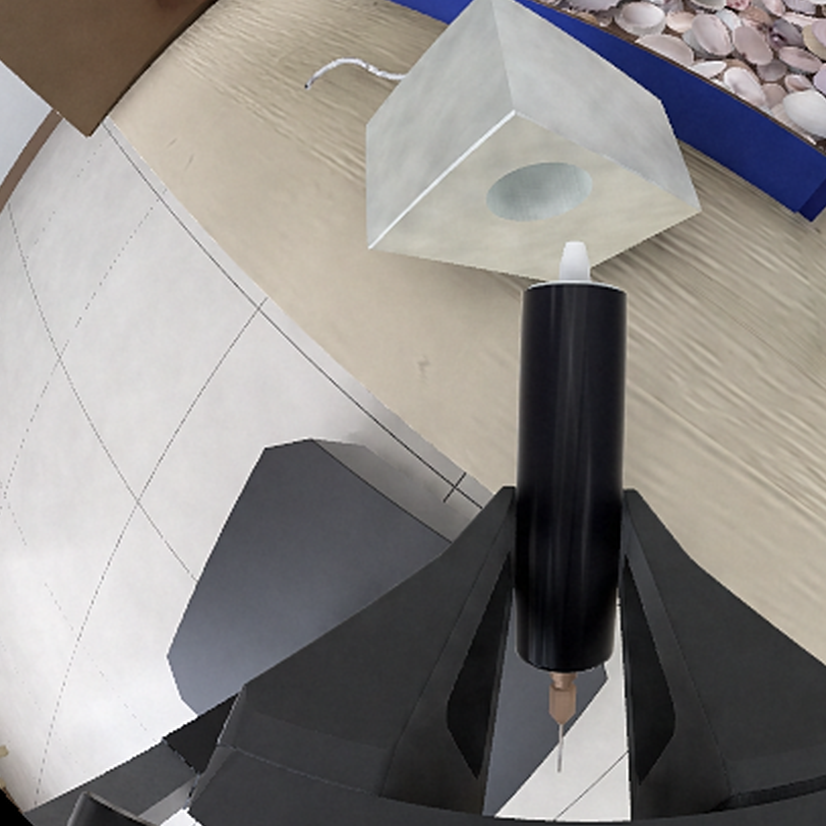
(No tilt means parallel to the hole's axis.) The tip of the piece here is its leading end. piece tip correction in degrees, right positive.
-13

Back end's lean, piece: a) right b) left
b

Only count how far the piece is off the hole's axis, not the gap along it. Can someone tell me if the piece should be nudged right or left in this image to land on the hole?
It should be nudged left.

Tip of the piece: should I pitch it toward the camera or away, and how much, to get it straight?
Away, 8°

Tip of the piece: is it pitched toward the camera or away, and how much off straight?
Toward, 8°

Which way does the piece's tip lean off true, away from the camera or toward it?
Toward
